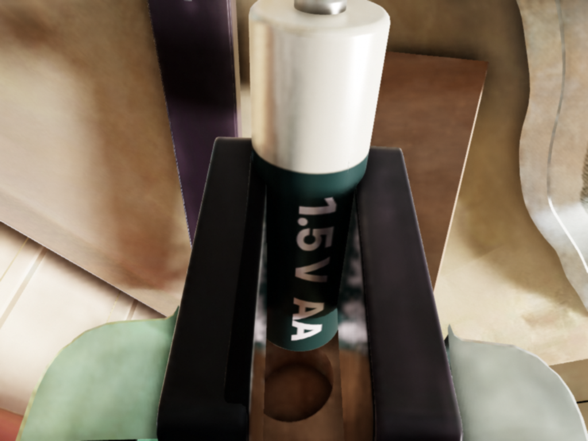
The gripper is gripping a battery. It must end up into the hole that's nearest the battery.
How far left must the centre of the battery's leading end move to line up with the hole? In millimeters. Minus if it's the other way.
3.3
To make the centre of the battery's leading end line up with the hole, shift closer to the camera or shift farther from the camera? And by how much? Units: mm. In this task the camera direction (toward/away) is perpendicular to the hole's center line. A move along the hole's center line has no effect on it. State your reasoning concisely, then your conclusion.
Leading end at (297, 319), hole at (290, 377)
Gap along the axis ≈ 12.4 mm
Pushed straight in, it lands at (303, 352)
Its miss has a component of 21.4 px farther from the camera
Scale that way ≈ 5.11 px/mm
Offset = 21.4 / 5.11 = 4.2 mm
Answer: Closer, 4.2 mm
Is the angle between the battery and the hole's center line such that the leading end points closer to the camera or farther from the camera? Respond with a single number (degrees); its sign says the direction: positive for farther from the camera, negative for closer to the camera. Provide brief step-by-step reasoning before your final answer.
Leading end at (297, 319)
30 mm back along its center line: (308, 169)
If it were straight, that would be at (275, 191)
The difference has a component of 19.2 px farther from the camera
At about 5.52 px/mm, that's 19.2 / 5.52 = 3.5 mm
Its back end leans asin(3.5 / 30) = 7° that way, so its leading end points closer to the camera
Answer: -7
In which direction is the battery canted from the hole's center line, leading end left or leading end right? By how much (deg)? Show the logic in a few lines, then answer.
Leading end at (297, 319)
30 mm back along its center line: (308, 169)
If it were straight, that would be at (275, 191)
The difference has a component of 38.4 px right
At about 8.1 px/mm, that's 38.4 / 8.1 = 4.7 mm
Its back end leans asin(4.7 / 30) = 9° that way, so its leading end points left
Answer: Left, 9°
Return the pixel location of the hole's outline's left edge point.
(248, 387)
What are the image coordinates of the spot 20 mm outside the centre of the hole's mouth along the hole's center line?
(277, 322)
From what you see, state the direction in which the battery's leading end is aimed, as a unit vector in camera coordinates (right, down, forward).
[-0.04, 0.77, 0.63]
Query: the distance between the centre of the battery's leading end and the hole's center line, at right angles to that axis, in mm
5.3 mm
